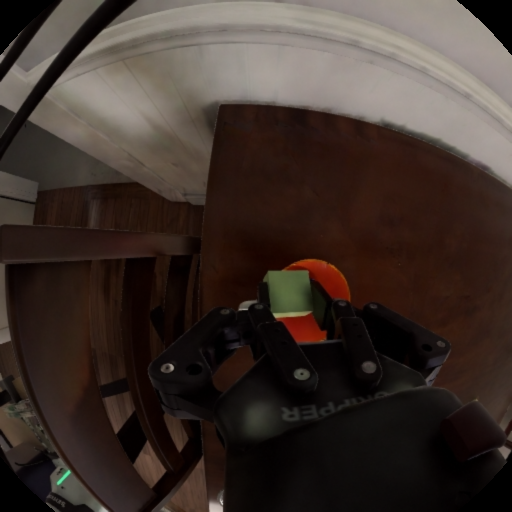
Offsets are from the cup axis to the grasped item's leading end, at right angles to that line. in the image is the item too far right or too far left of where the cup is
too far left
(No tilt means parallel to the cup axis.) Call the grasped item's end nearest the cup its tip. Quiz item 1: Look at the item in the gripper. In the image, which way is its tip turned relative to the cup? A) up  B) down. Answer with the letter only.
B
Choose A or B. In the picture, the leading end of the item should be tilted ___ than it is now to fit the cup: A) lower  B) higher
B
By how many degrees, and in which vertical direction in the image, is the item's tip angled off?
26.5° down
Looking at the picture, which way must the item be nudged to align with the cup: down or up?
Down
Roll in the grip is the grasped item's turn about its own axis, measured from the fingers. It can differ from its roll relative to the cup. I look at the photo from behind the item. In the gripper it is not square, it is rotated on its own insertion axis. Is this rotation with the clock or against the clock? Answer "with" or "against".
against
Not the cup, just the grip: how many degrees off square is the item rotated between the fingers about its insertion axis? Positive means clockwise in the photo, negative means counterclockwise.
-3.6°
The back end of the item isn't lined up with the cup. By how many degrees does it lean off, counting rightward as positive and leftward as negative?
+9.5°
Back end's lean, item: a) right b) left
a
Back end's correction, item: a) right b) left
b
